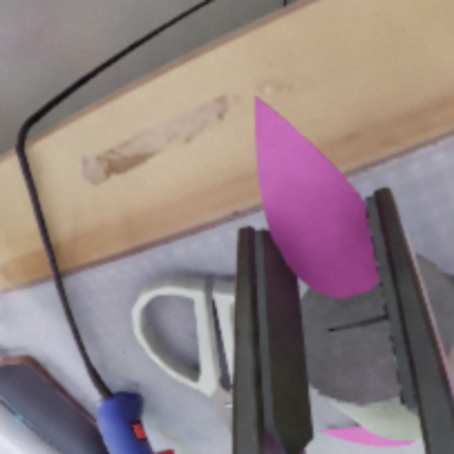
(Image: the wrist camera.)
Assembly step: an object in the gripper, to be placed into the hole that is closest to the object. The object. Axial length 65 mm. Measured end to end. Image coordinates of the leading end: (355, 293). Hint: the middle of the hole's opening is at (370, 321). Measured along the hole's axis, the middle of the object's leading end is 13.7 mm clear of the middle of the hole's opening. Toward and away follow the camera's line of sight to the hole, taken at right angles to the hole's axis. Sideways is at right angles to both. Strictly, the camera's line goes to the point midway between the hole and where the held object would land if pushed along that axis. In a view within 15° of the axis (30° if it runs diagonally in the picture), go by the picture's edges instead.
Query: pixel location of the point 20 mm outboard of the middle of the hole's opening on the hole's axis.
(349, 291)

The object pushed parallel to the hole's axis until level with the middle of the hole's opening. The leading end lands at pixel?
(369, 314)

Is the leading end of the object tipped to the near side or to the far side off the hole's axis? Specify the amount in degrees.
11° to the near side

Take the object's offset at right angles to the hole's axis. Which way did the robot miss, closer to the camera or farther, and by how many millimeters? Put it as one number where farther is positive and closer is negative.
+2.4 mm

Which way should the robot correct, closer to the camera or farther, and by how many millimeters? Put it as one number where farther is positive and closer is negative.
-2.4 mm

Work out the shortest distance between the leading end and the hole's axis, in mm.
2.6
